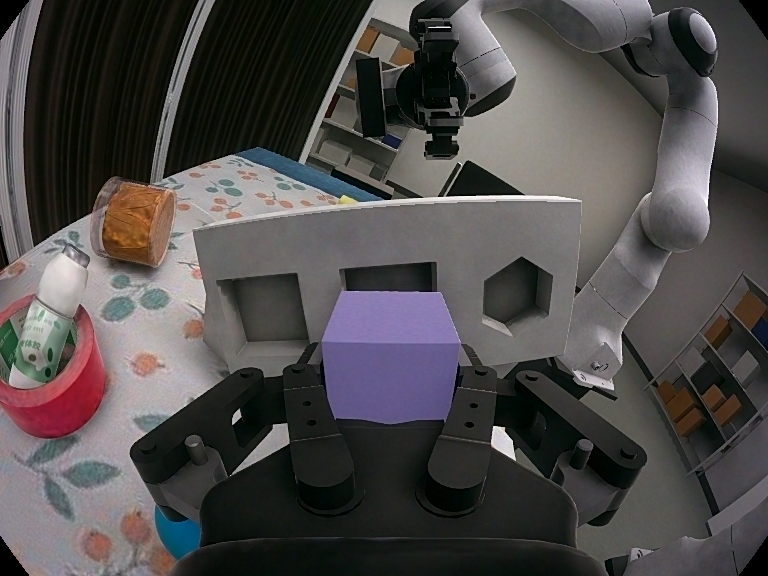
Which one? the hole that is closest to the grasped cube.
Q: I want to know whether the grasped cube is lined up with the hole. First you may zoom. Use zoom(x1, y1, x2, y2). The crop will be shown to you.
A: zoom(290, 180, 540, 430)
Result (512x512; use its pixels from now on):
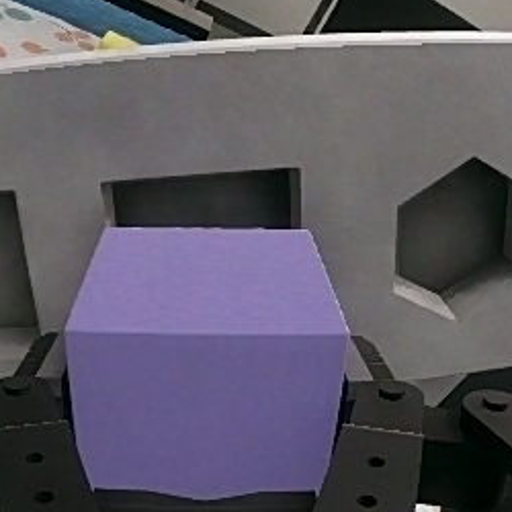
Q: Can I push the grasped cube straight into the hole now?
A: No. Twist the grasped cube 5° anticlockwise, as seen from its rear end. Move the grasped cube 1.3 mm to the right and 10.5 mm toward the viewer. Then slide it straight in.
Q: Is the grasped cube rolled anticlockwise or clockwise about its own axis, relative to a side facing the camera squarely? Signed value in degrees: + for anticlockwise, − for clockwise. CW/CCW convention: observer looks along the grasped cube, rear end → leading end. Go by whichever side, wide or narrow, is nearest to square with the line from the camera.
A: -1
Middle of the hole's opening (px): [207, 266]
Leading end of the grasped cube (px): [205, 318]
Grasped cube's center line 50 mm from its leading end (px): [204, 443]
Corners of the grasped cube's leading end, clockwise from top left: [104, 226], [309, 228], [294, 396], [113, 394]
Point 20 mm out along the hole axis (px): [209, 300]
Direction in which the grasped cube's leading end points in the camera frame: [0.02, -0.35, 0.94]
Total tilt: 2°
